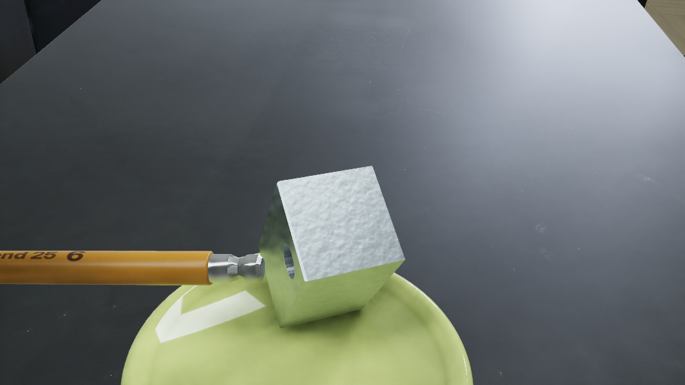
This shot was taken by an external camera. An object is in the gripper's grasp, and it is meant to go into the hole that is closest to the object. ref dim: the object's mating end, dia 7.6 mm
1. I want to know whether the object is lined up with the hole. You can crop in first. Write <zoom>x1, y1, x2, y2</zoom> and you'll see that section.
<zoom>160, 190, 320, 350</zoom>
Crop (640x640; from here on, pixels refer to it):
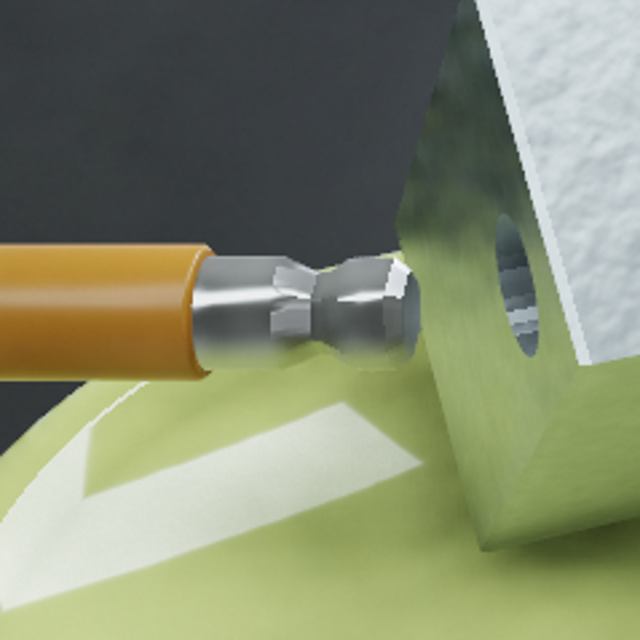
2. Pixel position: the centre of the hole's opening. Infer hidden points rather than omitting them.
[516, 285]
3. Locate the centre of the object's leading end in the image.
[413, 314]
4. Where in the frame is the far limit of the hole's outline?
[500, 288]
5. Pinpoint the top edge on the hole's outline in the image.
[502, 213]
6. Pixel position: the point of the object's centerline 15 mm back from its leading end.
[148, 312]
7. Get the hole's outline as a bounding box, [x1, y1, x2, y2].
[495, 213, 538, 357]
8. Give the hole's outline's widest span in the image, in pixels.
146 px
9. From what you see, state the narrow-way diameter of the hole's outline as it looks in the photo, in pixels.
33 px
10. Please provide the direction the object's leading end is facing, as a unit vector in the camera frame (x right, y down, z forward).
[1.00, 0.00, -0.09]
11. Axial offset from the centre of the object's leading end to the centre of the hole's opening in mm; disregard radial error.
5.9 mm
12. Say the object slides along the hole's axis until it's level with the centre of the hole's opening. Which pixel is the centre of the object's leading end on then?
[516, 292]
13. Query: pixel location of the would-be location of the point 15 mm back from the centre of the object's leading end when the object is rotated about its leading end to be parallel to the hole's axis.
[140, 371]
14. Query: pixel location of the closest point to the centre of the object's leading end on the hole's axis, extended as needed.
[413, 306]
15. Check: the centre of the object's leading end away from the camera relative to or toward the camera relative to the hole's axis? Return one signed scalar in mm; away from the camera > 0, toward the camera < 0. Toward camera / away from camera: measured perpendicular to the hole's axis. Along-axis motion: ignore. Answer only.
0.3
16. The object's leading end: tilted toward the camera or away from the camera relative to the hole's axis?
toward
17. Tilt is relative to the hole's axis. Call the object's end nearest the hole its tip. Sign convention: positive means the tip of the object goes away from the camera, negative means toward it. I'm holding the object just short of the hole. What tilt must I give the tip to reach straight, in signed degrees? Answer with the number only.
23
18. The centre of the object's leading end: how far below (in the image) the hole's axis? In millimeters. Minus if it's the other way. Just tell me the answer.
0.4
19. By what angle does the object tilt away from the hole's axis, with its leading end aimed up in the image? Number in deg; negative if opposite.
-12
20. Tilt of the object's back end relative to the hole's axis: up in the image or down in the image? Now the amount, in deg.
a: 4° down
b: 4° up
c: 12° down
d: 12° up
d
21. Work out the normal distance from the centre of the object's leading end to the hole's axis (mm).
0.5 mm
